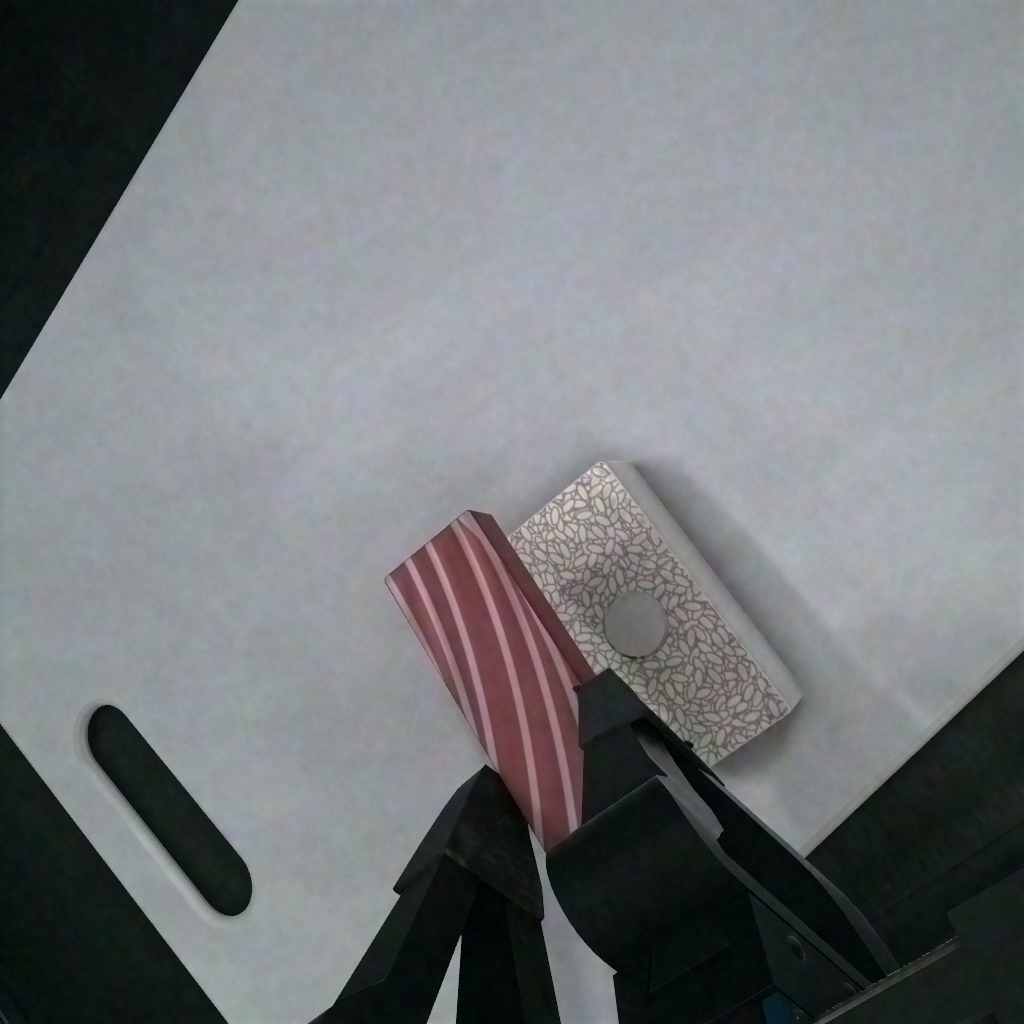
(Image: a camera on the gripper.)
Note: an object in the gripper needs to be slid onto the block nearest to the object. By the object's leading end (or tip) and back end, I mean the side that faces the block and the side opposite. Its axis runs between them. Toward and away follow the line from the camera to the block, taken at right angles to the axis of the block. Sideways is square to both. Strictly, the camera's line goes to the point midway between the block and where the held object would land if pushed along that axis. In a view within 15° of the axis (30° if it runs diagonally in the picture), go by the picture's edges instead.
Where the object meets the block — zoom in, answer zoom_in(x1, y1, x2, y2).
zoom_in(320, 400, 880, 960)
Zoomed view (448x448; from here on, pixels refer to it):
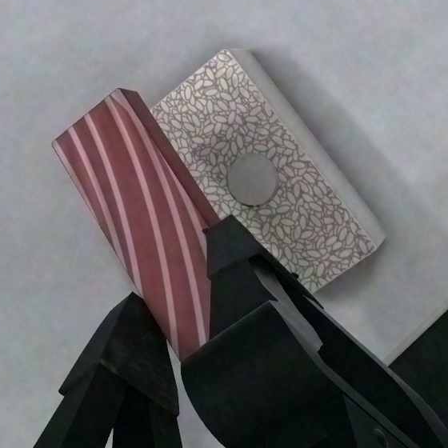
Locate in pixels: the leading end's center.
[178, 237]
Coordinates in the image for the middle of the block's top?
[251, 180]
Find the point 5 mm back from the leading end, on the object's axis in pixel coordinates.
[169, 238]
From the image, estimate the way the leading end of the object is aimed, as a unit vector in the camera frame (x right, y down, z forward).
[0.45, 0.10, 0.89]
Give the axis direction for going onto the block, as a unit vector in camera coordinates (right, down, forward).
[0.40, -0.04, 0.92]
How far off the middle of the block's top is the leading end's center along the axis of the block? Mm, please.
39.1 mm
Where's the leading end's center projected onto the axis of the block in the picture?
[204, 202]
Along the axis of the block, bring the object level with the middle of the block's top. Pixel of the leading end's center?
[228, 211]
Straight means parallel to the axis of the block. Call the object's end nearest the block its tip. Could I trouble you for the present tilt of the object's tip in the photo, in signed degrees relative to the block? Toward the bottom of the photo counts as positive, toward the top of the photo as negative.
+9°
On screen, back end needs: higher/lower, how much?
Lower, 9°
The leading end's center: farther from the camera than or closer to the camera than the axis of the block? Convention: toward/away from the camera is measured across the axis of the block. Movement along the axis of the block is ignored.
Farther
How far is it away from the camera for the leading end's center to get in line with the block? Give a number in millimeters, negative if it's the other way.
-10.5
